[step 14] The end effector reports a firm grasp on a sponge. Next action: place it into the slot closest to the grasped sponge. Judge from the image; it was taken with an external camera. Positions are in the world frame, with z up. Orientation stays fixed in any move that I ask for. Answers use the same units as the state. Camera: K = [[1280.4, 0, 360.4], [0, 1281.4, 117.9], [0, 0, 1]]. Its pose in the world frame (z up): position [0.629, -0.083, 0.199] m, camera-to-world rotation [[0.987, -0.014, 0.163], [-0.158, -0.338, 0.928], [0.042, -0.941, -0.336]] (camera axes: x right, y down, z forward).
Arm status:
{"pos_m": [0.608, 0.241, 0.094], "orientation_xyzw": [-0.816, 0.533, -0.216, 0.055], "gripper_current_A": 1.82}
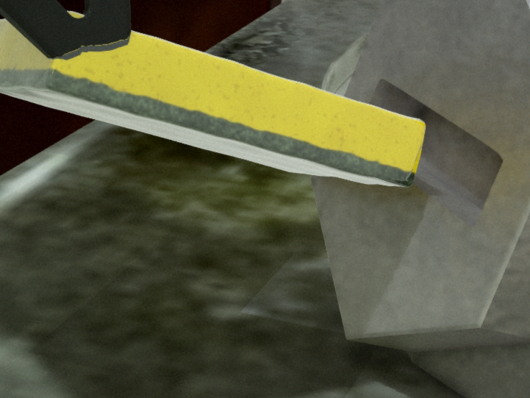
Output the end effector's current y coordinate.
0.241
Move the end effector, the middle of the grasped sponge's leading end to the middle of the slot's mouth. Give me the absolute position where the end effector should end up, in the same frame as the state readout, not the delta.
[0.624, 0.223, 0.101]
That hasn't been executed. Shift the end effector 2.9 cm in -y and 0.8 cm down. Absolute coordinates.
[0.608, 0.212, 0.086]
